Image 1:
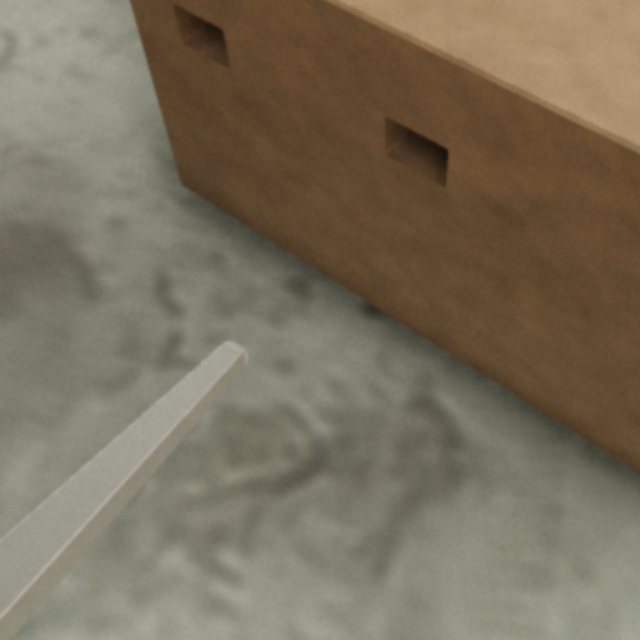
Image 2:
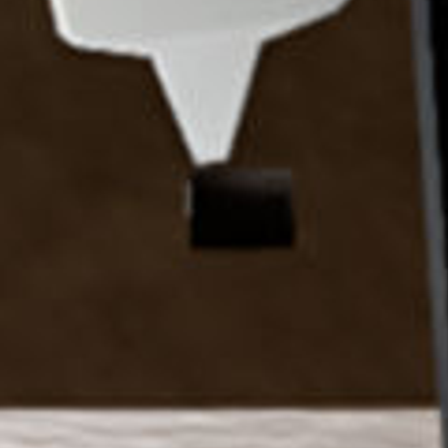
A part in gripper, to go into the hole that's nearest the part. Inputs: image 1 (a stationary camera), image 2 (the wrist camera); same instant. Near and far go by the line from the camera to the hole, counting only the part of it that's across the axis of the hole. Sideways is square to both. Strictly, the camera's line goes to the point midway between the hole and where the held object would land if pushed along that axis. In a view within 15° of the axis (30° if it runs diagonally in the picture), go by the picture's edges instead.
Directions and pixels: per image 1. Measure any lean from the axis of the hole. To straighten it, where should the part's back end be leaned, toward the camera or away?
It should be leaned away from the camera.

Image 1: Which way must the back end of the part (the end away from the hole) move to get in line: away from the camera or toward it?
Away from the camera

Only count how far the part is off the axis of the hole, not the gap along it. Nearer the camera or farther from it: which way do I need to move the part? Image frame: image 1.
Farther from it.

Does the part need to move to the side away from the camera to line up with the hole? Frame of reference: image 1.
Yes

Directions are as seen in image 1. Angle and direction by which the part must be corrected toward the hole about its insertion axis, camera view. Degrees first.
7° clockwise

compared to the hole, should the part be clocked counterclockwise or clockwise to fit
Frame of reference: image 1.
clockwise

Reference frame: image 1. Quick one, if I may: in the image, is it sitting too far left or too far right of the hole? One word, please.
right

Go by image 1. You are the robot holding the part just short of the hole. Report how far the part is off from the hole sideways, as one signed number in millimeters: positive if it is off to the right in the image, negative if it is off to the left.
+0.9 mm

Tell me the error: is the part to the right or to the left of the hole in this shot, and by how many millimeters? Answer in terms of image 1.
To the right, 0.9 millimeters
